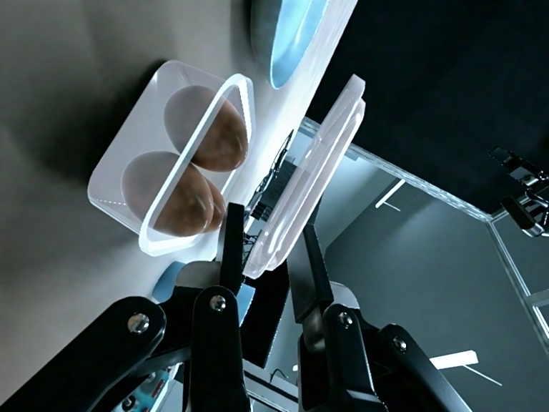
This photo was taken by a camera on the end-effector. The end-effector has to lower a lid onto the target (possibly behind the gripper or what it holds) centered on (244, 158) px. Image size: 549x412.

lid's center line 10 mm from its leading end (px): (304, 191)
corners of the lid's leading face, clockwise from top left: (369, 48), (235, 289), (254, 244), (313, 136)
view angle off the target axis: 78.3°
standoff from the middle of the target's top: 3.0 cm
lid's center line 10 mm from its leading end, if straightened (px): (305, 190)
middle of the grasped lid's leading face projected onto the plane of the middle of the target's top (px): (244, 159)
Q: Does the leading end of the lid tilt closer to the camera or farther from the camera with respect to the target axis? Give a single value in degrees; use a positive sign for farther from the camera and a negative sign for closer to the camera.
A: -0.7
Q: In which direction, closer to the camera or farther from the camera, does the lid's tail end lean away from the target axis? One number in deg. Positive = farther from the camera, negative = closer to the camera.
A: 0.7
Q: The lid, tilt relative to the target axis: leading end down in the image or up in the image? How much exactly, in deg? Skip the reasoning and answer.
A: 1.4° up
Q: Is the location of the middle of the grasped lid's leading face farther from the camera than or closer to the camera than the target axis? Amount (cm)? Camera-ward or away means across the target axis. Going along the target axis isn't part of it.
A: Unclear from this view: probably between 0.4 cm closer and 0.8 cm farther. I'd look again from closer, or from another side.
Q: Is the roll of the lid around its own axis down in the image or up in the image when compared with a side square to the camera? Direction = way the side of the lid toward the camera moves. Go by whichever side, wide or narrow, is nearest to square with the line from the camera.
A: up
